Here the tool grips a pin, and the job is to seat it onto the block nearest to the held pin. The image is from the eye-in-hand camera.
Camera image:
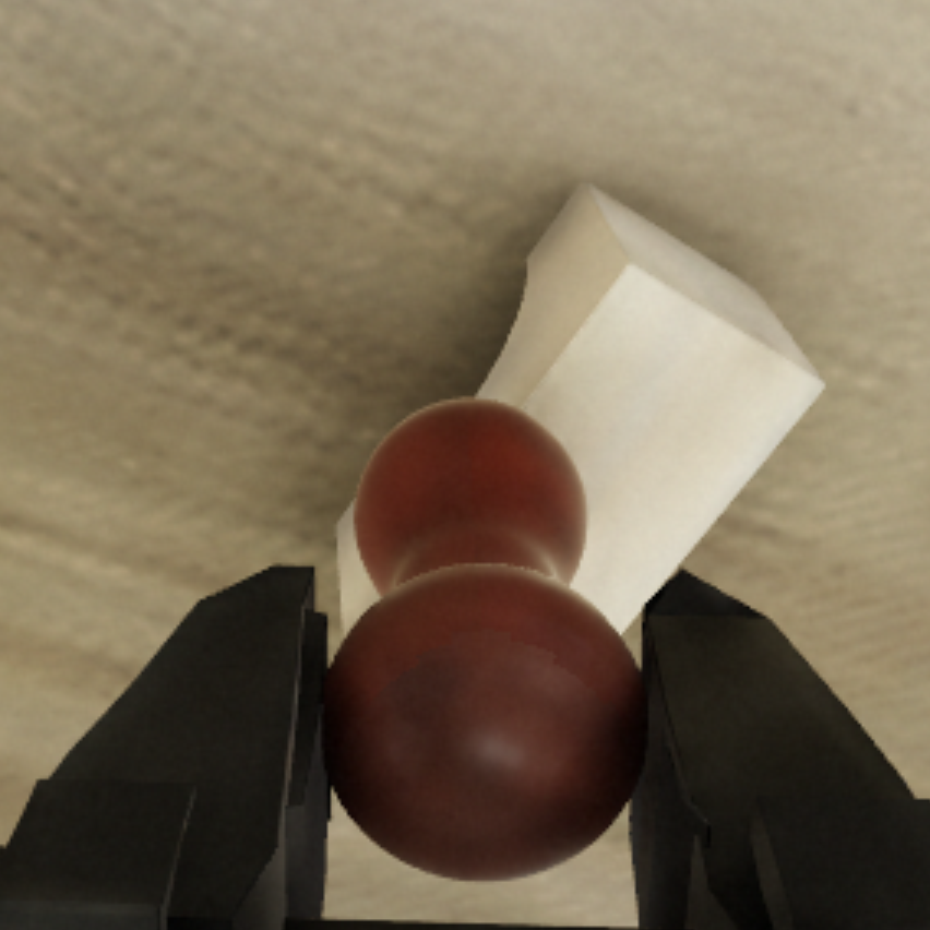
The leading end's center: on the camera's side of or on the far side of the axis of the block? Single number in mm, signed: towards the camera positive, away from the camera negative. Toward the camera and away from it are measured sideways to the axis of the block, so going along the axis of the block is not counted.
12.7
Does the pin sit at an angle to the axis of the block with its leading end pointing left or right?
right
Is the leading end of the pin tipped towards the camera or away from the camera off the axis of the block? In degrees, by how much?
6° away
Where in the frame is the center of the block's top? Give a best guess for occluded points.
(578, 522)
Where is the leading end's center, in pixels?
(469, 490)
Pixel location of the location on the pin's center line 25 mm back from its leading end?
(475, 597)
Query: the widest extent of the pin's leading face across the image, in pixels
208
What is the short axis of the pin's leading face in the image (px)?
188
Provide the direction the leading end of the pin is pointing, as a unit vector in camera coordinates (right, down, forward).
[0.00, -0.37, 0.93]
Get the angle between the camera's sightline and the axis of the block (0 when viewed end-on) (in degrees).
32
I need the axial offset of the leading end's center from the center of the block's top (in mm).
7.5
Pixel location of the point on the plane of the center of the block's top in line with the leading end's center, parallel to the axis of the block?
(462, 458)
